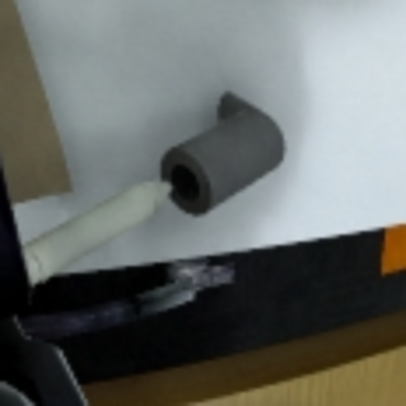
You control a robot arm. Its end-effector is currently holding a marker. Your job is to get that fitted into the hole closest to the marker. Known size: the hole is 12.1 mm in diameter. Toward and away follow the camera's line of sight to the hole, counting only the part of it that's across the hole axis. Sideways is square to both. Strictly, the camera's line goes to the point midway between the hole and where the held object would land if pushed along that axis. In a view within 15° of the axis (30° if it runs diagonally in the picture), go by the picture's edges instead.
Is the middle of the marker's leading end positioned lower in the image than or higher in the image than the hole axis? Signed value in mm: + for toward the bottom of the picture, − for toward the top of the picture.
-1.7

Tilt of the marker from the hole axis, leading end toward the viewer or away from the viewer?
away

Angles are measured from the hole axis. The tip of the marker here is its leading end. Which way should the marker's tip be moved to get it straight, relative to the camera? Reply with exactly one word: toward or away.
toward
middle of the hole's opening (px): x=184, y=183
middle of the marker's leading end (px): x=168, y=185
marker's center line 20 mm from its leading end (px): x=120, y=213
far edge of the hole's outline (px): x=174, y=188
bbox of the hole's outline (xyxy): [170, 164, 199, 201]
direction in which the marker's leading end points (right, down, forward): [0.74, -0.36, 0.57]
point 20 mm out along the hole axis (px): x=136, y=211
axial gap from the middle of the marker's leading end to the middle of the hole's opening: 4.3 mm
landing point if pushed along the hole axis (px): x=178, y=180
